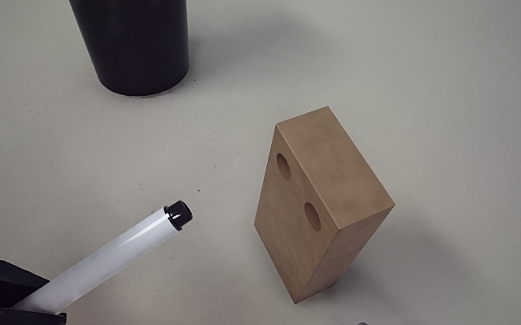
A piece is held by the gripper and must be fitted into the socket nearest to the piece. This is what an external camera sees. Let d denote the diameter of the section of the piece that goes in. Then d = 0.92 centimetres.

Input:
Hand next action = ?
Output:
Swing the piece's rear end 13° up in the image and 18° closer to the camera, pivoting on its leading end. Shift the piece 2 mm up in the image and 3 mm farther from the camera. Then guide it straight in.
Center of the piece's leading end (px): [187, 208]
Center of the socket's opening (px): [283, 167]
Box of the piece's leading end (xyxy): [180, 198, 194, 218]
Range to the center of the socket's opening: 16.5 cm
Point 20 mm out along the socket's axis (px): [230, 187]
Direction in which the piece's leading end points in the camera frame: [0.83, -0.55, 0.01]
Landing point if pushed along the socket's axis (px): [288, 170]
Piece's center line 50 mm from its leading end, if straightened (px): [20, 272]
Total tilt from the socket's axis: 22°
